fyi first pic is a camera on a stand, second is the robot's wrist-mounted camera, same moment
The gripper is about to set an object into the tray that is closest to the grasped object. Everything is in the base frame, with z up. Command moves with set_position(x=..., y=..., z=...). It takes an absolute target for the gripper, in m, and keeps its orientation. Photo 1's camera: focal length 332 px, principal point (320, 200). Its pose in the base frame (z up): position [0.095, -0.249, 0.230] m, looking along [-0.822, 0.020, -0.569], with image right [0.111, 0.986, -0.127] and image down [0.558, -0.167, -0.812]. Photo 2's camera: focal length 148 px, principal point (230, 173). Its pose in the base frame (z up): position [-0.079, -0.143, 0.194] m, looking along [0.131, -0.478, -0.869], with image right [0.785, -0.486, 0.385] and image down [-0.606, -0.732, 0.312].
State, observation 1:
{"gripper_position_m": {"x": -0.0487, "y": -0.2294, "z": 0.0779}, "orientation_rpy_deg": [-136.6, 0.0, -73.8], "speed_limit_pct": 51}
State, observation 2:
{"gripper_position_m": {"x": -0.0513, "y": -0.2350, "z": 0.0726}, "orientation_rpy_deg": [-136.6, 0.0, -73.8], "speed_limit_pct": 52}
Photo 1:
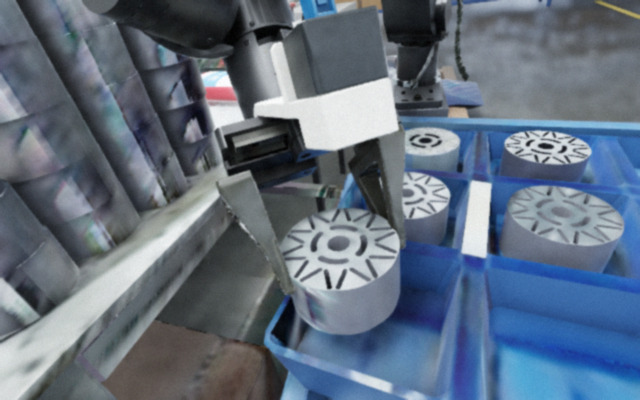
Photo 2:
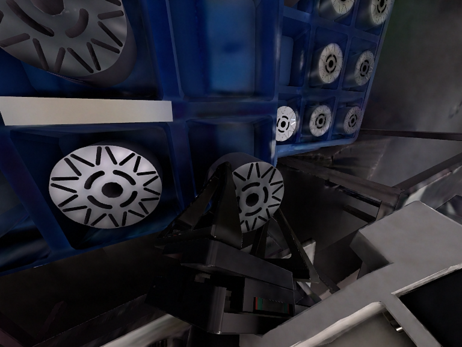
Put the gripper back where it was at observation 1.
set_position(x=-0.0487, y=-0.2294, z=0.0779)
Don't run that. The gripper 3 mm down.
set_position(x=-0.0513, y=-0.2350, z=0.0696)
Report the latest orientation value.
[-136.6, 0.0, -73.8]
